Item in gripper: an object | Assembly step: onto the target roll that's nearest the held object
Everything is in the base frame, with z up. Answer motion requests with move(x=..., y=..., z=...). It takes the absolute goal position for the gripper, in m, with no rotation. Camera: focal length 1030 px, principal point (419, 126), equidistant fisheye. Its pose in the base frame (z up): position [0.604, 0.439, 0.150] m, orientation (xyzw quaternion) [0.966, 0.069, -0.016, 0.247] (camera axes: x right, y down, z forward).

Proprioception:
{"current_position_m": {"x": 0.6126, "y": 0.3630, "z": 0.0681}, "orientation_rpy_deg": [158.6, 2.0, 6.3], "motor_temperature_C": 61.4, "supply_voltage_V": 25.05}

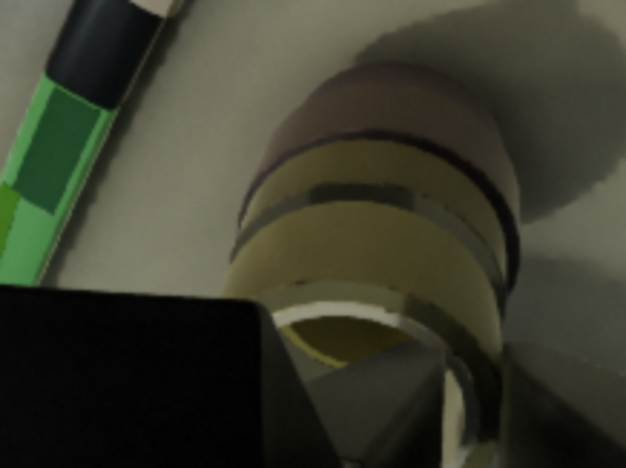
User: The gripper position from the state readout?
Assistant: {"x": 0.6126, "y": 0.3630, "z": 0.0681}

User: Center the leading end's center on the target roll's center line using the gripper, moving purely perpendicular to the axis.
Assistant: move(x=0.6125, y=0.3550, z=0.0681)
